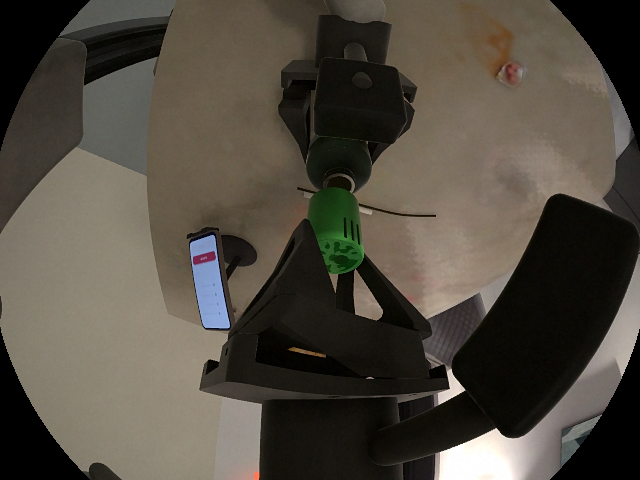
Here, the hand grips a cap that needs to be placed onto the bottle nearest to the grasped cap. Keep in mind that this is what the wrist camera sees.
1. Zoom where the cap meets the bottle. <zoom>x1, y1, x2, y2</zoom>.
<zoom>270, 130, 420, 280</zoom>
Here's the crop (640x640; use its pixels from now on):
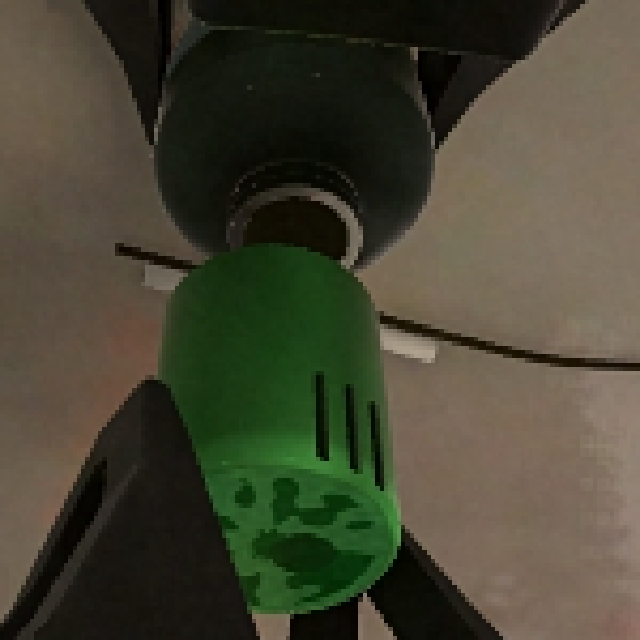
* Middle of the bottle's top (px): x=295, y=243
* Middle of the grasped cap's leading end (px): x=270, y=330
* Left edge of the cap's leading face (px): x=162, y=331
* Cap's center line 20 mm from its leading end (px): x=270, y=415
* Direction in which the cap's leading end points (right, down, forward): [0.05, -0.76, 0.65]
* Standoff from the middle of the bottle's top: 27.6 mm
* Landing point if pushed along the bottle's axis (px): x=272, y=235

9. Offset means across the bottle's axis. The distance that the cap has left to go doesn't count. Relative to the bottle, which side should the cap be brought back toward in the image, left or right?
Right

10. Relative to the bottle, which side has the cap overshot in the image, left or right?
Left

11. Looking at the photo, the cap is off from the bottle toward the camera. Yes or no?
Yes

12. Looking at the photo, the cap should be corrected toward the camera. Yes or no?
No
